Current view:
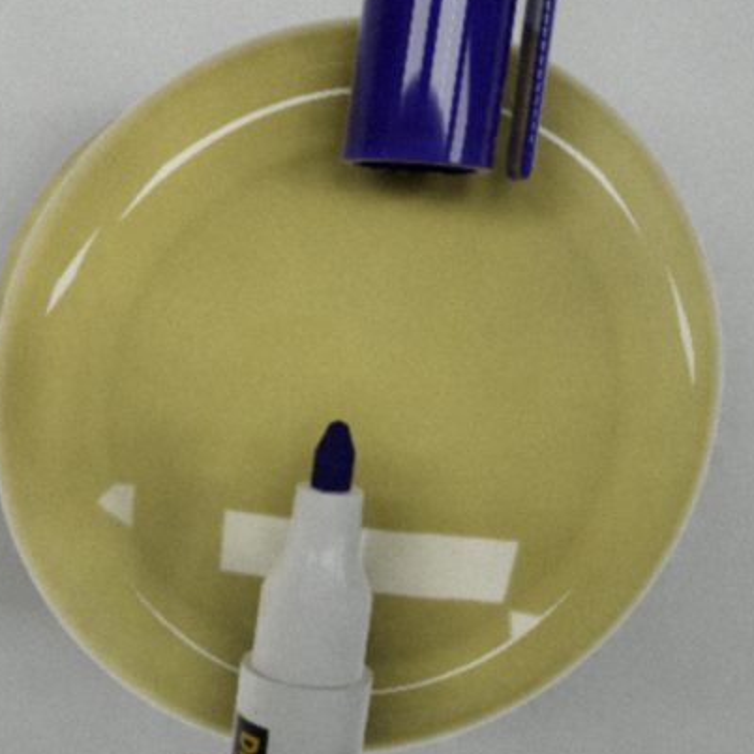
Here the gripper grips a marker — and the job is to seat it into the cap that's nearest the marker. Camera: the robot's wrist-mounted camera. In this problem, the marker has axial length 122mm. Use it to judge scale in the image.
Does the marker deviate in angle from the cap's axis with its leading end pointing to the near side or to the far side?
near side
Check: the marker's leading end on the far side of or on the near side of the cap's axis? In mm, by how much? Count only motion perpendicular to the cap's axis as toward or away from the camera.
Unclear from this view: somewhere between 16 mm to the near side and 4 mm to the near side. A closer look or another angle would help.
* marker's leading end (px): (339, 419)
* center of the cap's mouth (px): (415, 167)
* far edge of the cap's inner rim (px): (413, 171)
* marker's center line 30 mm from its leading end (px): (305, 679)
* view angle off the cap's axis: 86°
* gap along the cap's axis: 27 mm
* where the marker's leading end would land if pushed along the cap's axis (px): (374, 159)
